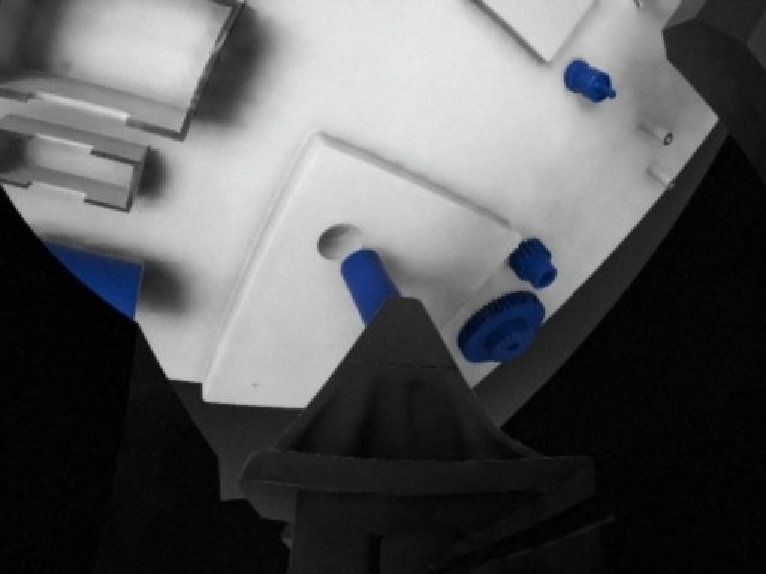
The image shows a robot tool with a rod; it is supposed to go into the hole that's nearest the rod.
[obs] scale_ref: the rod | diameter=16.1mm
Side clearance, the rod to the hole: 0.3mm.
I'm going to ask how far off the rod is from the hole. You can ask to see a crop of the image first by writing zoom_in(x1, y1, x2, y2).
zoom_in(270, 190, 420, 340)
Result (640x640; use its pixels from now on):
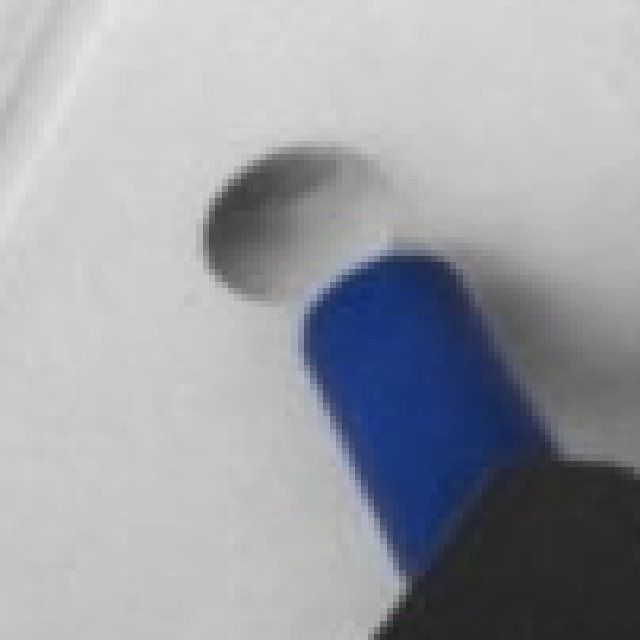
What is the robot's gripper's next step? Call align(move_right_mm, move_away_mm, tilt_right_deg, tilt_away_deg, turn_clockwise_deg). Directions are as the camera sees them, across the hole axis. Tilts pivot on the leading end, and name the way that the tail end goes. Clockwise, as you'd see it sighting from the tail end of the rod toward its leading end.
align(-3.8, -11.8, -4, -1, 0)
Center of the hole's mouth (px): [302, 228]
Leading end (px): [384, 322]
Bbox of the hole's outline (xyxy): [205, 146, 397, 303]
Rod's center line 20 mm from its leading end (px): [465, 480]
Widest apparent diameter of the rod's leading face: 179 px
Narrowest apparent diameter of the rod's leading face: 125 px
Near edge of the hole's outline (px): [273, 155]
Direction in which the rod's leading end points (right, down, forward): [-0.37, -0.68, 0.64]
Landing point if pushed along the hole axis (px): [378, 305]
